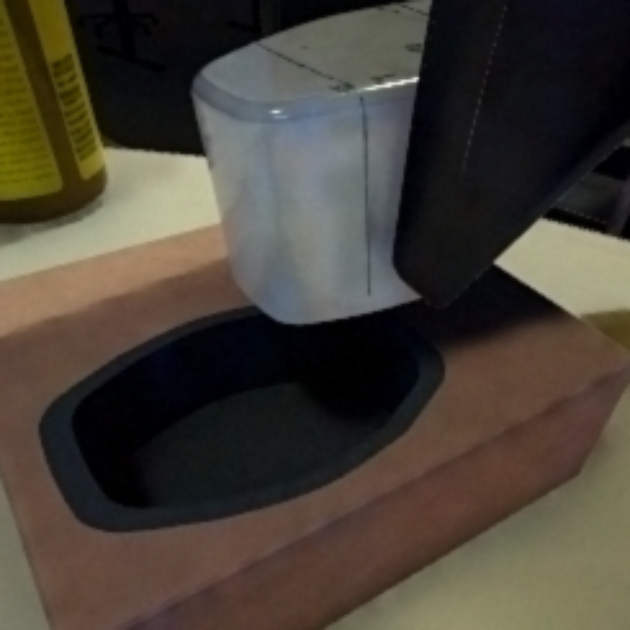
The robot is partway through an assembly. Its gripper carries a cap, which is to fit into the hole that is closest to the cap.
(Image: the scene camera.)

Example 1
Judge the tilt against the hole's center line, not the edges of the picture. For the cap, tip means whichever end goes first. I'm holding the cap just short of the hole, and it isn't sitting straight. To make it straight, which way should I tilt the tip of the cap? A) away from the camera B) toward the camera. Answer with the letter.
B
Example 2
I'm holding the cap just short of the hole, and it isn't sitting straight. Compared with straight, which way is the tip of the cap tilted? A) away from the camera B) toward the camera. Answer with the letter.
A
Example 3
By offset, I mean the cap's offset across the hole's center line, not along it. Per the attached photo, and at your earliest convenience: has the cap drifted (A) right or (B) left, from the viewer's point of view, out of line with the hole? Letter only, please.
A
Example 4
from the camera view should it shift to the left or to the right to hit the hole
to the left
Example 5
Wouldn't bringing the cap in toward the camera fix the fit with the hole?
Yes
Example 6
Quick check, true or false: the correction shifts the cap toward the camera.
True
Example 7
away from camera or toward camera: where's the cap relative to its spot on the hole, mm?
away from camera, 21 mm
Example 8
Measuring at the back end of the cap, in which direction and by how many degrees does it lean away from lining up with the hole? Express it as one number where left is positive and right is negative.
+5.2°
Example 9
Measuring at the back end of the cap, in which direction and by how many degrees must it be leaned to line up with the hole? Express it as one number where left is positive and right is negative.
-5.2°
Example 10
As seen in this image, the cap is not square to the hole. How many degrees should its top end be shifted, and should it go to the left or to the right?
5.2 degrees, to the right
